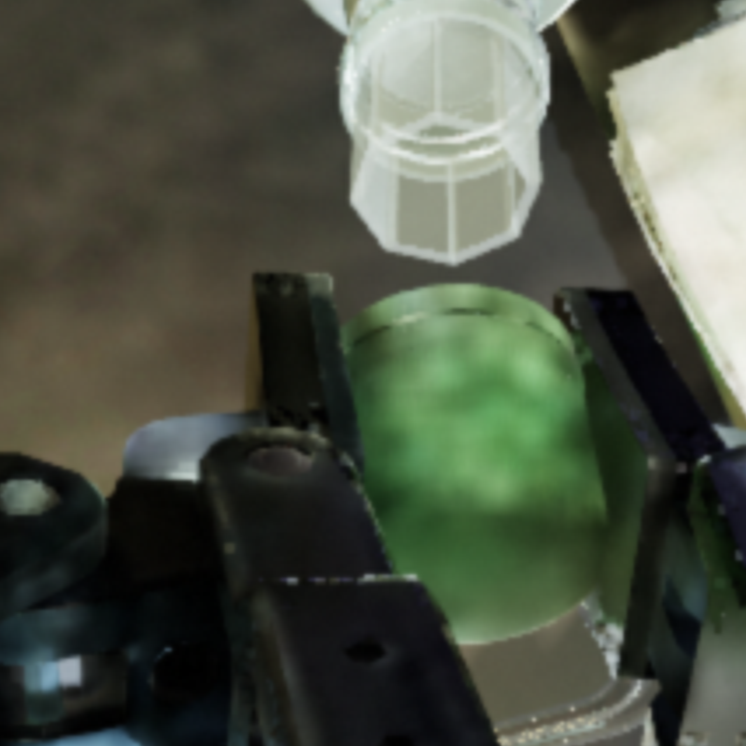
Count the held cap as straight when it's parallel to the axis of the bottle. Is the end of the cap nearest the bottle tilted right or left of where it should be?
left
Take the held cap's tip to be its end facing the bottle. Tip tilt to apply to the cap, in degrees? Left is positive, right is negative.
-5°
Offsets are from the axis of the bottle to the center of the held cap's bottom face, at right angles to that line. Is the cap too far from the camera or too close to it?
Too close to the camera, by 2 mm.
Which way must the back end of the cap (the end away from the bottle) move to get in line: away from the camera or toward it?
Toward it
